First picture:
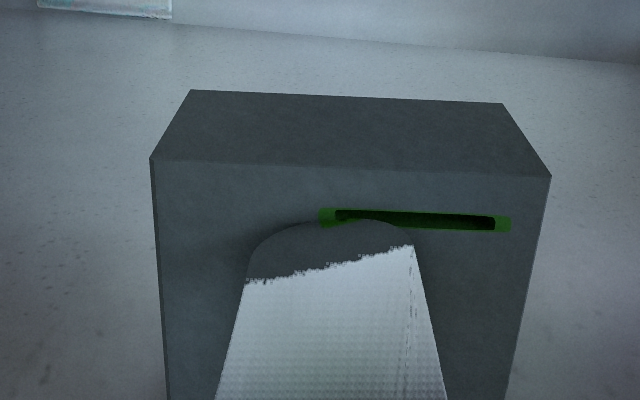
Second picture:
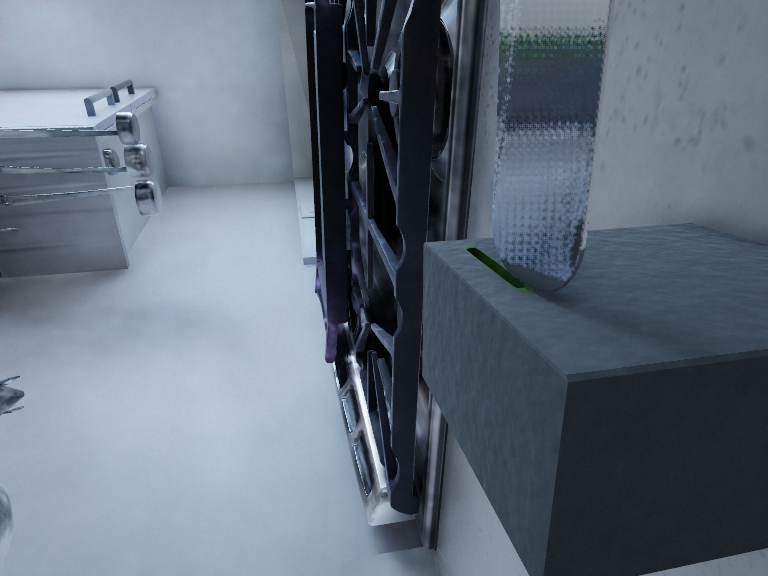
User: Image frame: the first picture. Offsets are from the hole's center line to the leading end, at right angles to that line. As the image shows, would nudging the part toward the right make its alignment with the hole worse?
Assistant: No

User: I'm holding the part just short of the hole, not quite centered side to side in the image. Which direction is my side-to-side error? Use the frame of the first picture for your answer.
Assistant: Leftward.
